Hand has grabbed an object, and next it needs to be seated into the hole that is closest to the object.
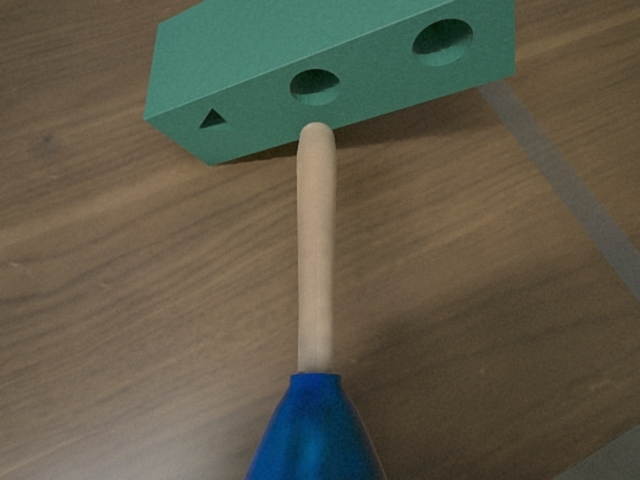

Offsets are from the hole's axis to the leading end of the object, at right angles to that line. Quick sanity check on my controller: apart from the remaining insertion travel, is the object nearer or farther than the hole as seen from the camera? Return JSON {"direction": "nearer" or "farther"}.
{"direction": "farther"}
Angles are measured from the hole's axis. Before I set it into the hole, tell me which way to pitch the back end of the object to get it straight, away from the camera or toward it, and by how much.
Away from the camera by 3.1°
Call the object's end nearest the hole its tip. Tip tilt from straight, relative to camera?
3.1° away from the camera.
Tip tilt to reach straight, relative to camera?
3.1° toward the camera.
